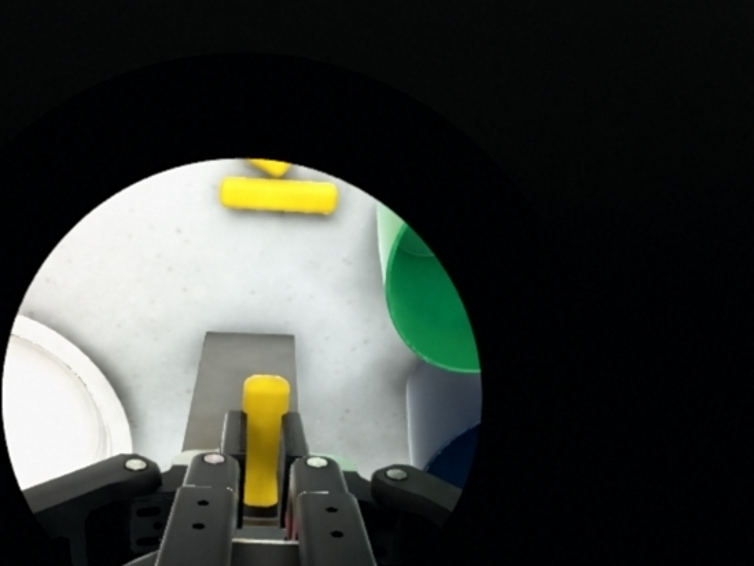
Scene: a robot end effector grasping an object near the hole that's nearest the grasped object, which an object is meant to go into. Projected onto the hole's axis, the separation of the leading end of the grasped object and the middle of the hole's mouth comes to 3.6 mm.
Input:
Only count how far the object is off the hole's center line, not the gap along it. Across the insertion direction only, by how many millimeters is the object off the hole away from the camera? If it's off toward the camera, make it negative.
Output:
-2 mm

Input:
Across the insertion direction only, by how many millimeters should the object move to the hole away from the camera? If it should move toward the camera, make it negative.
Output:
+2 mm

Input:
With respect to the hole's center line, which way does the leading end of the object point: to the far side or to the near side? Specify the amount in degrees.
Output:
8 degrees to the near side

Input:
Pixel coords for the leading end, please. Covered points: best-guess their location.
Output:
[258, 501]

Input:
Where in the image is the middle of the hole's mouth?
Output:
[260, 505]

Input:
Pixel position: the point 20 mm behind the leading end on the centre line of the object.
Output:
[262, 451]

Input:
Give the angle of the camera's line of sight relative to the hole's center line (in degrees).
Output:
45

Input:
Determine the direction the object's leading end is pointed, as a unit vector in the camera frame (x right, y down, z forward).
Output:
[-0.05, 0.96, 0.27]

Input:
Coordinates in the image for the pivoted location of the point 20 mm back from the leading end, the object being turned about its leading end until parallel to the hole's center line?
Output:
[260, 456]

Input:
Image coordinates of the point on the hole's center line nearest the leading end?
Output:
[260, 498]

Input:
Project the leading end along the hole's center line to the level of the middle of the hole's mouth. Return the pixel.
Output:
[258, 509]
